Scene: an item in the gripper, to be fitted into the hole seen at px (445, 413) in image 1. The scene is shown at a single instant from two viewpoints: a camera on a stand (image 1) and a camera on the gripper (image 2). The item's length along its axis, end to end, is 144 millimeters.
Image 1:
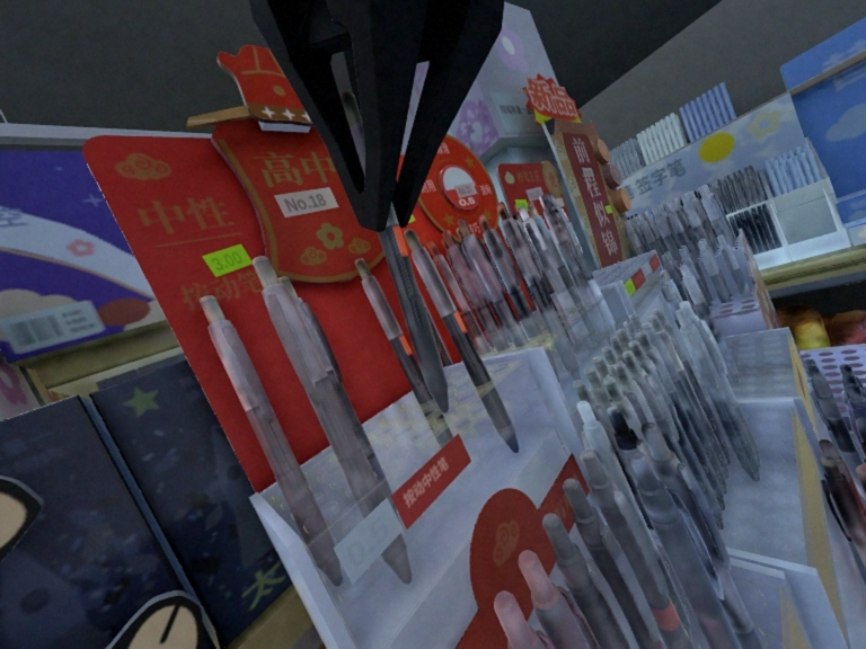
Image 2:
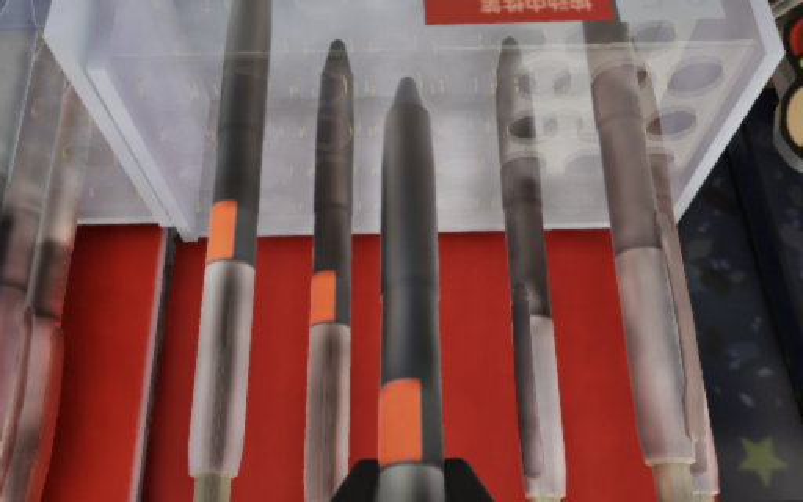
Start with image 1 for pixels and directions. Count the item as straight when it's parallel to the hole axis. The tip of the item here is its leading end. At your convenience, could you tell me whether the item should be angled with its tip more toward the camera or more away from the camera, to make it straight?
Toward
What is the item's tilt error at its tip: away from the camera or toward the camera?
The tip is off by 7.2° away from the camera.
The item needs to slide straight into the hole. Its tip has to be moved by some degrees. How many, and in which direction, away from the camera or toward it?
7.2 degrees, toward the camera.
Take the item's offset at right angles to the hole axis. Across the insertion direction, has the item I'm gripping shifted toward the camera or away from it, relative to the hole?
It has shifted toward the camera.
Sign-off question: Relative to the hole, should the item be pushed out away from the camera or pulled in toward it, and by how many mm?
Out away from the camera, 6.1 mm
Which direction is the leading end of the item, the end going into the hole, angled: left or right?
left
